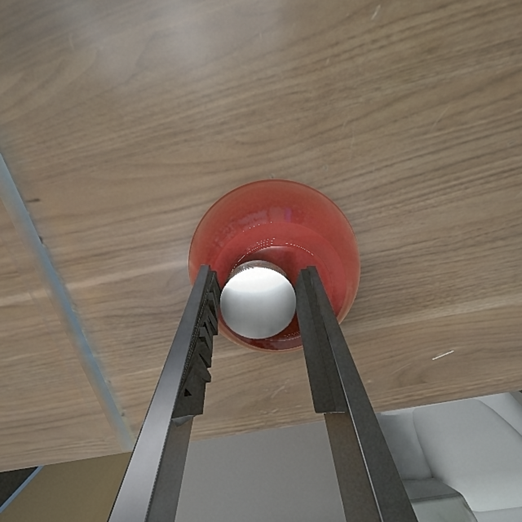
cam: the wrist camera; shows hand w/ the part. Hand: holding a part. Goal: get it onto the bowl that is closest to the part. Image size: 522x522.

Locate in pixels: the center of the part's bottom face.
(257, 294)
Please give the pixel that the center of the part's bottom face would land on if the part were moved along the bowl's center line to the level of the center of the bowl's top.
(258, 286)
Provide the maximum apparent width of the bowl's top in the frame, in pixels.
96 px
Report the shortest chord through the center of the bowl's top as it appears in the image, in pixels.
90 px
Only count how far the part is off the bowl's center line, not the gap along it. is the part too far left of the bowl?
yes
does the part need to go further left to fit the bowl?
no
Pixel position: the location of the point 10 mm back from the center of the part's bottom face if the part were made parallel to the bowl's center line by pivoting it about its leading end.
(257, 302)
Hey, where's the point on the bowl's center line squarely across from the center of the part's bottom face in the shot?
(279, 300)
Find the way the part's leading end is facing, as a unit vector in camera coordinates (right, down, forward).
[-0.05, -0.20, 0.98]
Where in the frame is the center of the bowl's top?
(277, 292)
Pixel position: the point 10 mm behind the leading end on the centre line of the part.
(258, 302)
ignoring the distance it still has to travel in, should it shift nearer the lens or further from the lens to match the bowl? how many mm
further from the lens, 4.6 mm
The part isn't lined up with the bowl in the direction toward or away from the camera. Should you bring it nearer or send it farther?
Farther
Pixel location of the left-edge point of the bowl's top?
(230, 295)
